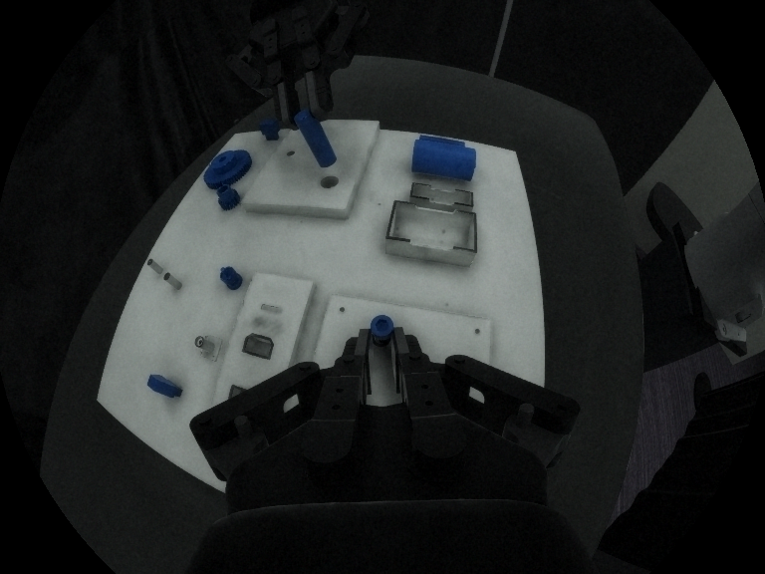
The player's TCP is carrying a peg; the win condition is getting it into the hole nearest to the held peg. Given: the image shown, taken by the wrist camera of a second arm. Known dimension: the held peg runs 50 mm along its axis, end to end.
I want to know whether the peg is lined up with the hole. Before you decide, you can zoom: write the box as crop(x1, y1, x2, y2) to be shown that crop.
crop(260, 90, 390, 220)
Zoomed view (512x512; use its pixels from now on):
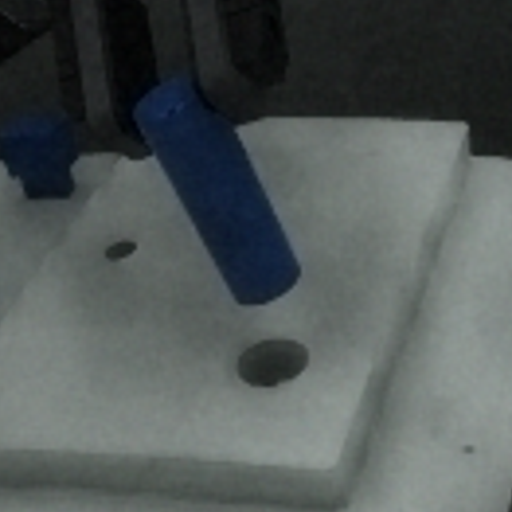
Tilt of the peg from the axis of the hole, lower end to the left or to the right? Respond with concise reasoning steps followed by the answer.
Lower end at (267, 283)
50 mm back along its center line: (169, 96)
If it were straight, that would be at (227, 80)
The difference has a component of 59.8 px to the left
At about 5.43 px/mm, that's 59.8 / 5.43 = 11.0 mm
Its back end leans asin(11.0 / 50) = 13° that way, so its lower end points to the right
=> right
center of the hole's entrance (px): (272, 361)
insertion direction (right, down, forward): [0.02, 0.45, 0.89]
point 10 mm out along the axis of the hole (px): (265, 328)
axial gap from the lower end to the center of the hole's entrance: 22.6 mm
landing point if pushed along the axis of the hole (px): (283, 359)
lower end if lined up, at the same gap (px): (255, 284)
